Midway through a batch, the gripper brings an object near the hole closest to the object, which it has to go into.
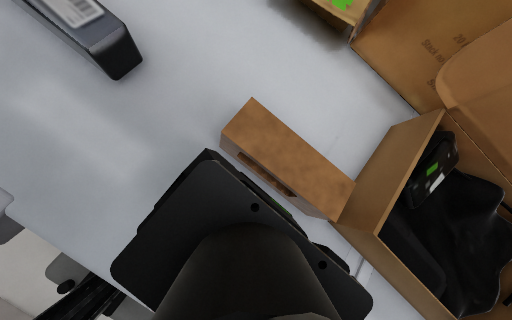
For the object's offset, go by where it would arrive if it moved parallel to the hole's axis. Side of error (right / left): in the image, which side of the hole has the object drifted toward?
Right
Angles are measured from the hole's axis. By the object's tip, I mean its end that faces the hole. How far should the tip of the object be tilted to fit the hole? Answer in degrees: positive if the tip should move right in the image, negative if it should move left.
-3°
